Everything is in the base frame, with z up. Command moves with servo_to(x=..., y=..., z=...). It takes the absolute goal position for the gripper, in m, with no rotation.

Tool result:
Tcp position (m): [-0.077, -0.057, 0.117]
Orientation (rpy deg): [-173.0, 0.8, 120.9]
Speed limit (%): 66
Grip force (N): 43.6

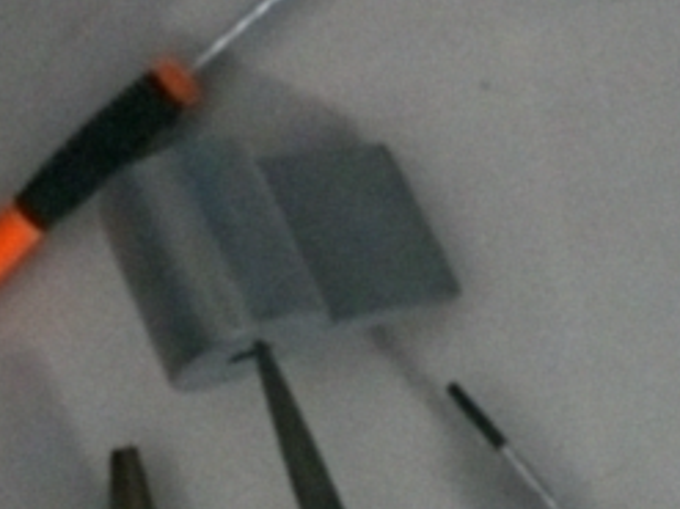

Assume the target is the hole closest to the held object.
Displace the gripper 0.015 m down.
servo_to(x=-0.077, y=-0.057, z=0.102)
